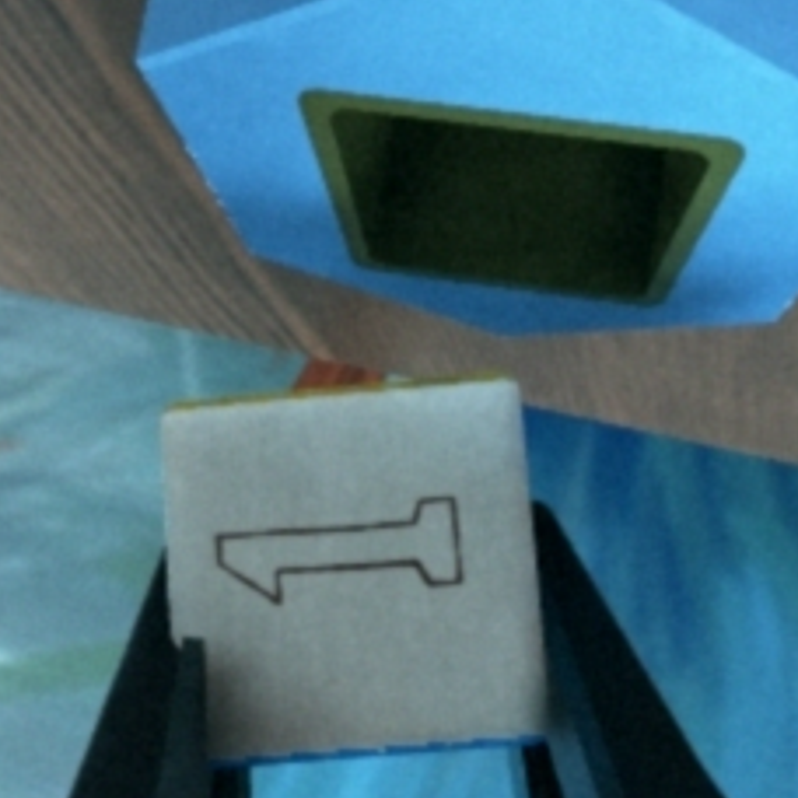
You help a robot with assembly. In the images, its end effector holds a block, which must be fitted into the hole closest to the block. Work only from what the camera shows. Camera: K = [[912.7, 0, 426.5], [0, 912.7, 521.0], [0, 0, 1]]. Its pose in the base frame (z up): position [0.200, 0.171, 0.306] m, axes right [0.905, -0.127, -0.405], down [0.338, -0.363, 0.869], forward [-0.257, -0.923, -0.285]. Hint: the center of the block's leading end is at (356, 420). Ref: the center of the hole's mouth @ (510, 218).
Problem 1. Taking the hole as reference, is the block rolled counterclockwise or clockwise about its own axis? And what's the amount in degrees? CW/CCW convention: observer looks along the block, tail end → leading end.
Clockwise, 0.5°
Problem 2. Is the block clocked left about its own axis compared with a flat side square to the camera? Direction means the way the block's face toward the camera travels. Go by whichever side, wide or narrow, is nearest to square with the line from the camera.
Yes
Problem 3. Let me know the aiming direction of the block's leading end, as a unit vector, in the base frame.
[-0.43, 0.29, -0.85]
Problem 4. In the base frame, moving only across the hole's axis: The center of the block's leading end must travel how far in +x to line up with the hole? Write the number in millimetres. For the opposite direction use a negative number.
+12
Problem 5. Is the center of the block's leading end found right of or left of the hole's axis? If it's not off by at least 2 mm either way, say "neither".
Left
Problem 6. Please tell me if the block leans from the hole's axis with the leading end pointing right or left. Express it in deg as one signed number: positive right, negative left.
-14.0
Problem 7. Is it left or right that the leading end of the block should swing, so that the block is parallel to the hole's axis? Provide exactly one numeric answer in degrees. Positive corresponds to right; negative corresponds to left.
+14.0
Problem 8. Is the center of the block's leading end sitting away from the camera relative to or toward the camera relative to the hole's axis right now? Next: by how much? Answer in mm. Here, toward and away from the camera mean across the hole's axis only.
Away, 5 mm
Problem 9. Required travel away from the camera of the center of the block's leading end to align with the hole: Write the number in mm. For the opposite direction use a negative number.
-5
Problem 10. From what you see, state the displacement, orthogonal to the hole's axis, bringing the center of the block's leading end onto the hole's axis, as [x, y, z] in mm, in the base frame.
[12.2, 2.4, -2.2]
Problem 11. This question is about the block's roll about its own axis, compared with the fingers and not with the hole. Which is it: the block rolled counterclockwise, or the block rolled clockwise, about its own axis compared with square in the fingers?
Counterclockwise
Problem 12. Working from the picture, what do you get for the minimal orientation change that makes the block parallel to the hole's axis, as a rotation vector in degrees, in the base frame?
[-4, -13, -2]
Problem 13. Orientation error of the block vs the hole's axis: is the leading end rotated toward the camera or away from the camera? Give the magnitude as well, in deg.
Toward, 0.7°
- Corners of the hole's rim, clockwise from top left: (325, 105), (715, 152), (644, 299), (370, 262)
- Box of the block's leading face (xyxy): [151, 366, 518, 458]
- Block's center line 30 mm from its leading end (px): (380, 727)
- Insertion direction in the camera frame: [0.16, -0.98, 0.11]
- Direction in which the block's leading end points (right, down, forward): [-0.08, -0.99, 0.09]
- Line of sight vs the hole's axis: 64.5°
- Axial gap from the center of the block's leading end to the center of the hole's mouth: 21 mm
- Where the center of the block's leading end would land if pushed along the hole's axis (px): (391, 220)
